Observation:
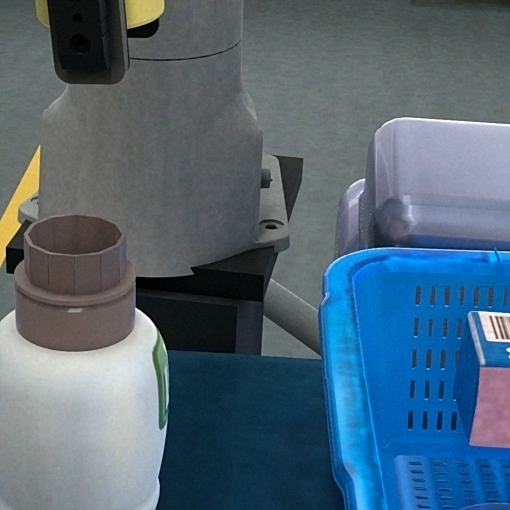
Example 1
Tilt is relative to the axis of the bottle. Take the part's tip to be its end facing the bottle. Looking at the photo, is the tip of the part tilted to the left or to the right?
To the right.
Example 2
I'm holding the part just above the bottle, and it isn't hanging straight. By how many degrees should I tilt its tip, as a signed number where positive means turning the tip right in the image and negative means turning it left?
-4°
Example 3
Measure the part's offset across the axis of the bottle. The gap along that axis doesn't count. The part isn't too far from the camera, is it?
No, it isn't.
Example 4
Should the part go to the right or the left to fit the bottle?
It should go to the left.
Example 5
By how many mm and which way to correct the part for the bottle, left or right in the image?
9.0 mm left
